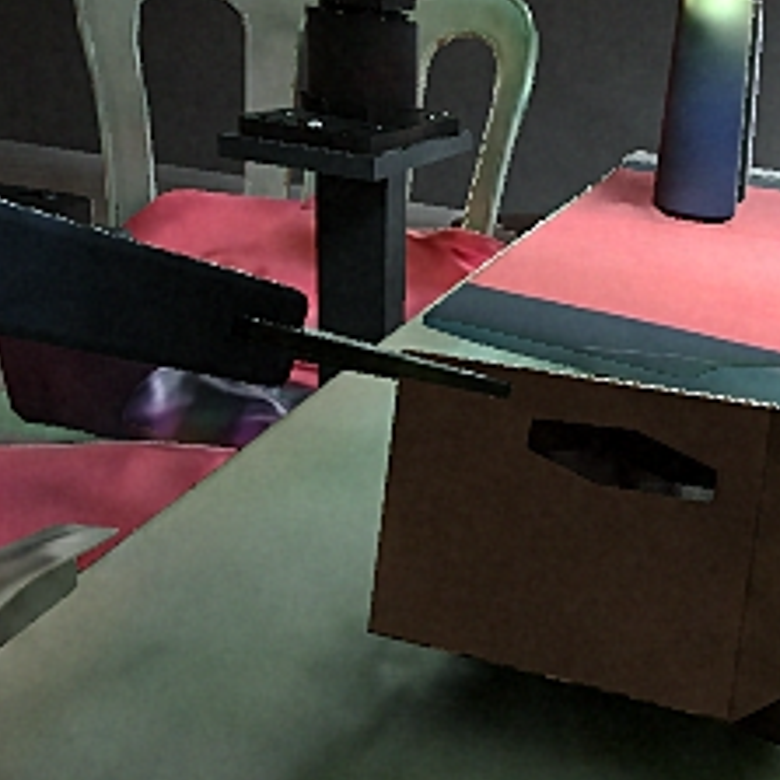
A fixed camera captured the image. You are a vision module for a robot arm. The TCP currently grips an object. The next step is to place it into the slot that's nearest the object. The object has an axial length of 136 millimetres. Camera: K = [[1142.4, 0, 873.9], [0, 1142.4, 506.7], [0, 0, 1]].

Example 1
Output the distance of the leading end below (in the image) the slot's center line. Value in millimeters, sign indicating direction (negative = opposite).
-7

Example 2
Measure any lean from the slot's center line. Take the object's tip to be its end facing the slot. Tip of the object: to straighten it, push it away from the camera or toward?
Away

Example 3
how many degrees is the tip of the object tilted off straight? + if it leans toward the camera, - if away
+4°

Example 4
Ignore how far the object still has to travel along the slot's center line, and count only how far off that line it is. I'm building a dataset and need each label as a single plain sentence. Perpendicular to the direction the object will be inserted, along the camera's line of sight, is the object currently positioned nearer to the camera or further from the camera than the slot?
It is positioned further from the camera.

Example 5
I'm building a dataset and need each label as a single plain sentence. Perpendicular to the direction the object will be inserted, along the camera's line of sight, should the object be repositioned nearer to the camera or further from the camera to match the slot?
It should be repositioned nearer to the camera.

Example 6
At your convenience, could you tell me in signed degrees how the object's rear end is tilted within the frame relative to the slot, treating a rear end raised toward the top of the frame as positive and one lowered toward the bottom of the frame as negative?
+5°

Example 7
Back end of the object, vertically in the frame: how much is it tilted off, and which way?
5°, up
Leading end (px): (454, 382)
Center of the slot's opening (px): (619, 457)
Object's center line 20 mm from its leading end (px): (287, 341)
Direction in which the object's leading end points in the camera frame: [0.37, 0.07, 0.93]
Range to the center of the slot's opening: 14.8 cm
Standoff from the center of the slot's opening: 30 mm
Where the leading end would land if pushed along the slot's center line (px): (613, 400)
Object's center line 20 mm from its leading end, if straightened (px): (299, 364)
